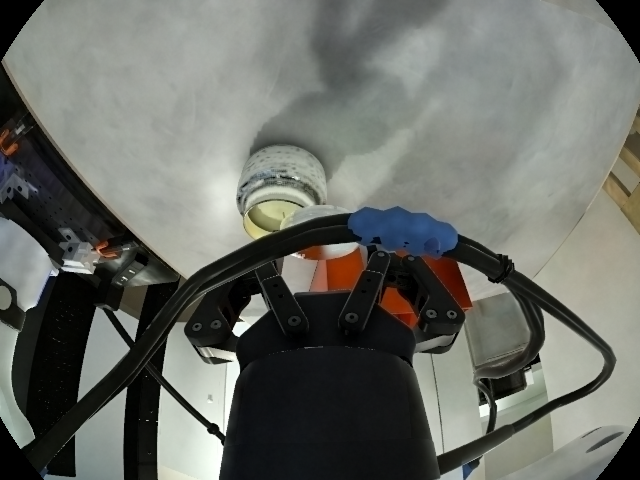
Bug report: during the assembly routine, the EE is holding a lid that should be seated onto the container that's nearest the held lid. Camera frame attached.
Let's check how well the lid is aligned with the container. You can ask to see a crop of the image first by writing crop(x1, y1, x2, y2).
crop(180, 90, 420, 330)
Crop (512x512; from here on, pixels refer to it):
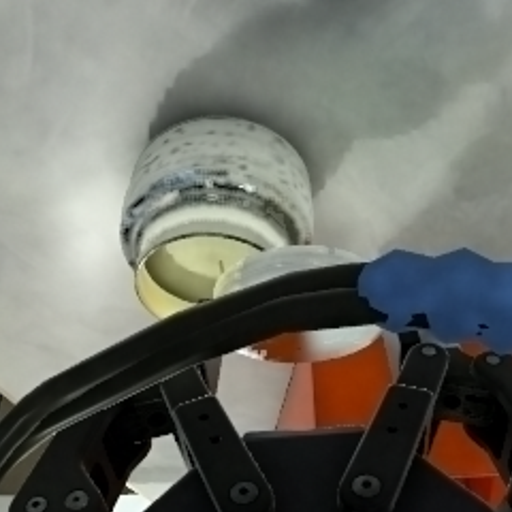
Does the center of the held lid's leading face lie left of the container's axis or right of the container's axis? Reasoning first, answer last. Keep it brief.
Leading end at [299, 296], container at [211, 290]
Gap along the axis ≈ 4.8 mm
Pushed straight on, it lands at [299, 286]
Its miss has a component of 88.4 px right
Scale that way ≈ 2.69 px/mm
Offset = 88.4 / 2.69 = 32.9 mm
Answer: Right
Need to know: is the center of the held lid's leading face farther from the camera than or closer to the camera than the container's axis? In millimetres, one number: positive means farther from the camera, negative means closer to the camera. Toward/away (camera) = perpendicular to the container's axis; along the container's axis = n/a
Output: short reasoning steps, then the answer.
Leading end at [299, 296], container at [211, 290]
Gap along the axis ≈ 4.8 mm
Pushed straight on, it lands at [299, 286]
Its miss has a component of 5.5 px closer to the camera
Scale that way ≈ 1.74 px/mm
Offset = 5.5 / 1.74 = 3.2 mm
Answer: -3.2
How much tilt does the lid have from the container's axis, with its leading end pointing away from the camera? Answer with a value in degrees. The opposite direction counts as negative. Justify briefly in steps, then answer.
If it were straight, the lid would be seen about 51° from end-on
It's seen about 58° from end-on
Its tail end leans 58 - 51 = 7° farther from the camera, so its leading end points closer to the camera
Answer: -7
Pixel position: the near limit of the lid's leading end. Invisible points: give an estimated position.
[308, 243]
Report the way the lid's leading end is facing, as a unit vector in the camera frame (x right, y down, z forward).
[-0.04, -0.87, 0.49]
